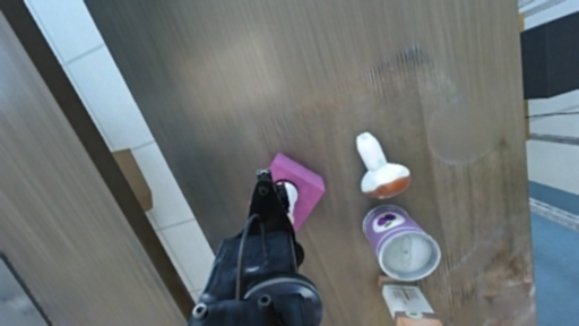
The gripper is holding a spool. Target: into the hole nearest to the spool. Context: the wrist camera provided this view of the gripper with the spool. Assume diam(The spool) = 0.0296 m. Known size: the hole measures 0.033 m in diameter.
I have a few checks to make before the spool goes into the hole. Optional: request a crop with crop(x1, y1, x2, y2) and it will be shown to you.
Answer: crop(250, 120, 370, 240)
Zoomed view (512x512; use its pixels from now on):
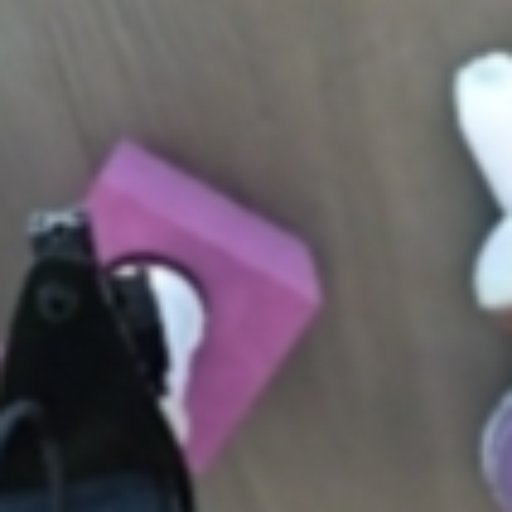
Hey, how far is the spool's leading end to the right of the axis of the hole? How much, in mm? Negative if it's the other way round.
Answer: 0.9
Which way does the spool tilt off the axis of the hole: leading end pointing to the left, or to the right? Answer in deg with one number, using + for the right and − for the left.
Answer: 1
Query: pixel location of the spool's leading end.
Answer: (147, 316)
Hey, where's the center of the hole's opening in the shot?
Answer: (145, 310)
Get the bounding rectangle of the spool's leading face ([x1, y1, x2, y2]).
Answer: [92, 264, 203, 365]
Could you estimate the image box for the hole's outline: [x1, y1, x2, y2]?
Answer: [84, 252, 207, 367]
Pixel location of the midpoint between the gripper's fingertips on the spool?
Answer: (117, 361)
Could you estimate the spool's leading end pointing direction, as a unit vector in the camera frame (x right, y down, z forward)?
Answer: [0.11, -0.32, 0.94]
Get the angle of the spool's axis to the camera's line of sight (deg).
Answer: 29°
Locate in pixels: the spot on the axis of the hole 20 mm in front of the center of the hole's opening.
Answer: (136, 344)
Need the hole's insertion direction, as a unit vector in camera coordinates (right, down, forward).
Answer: [0.08, -0.26, 0.96]
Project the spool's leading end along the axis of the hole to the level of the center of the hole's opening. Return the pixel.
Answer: (148, 311)
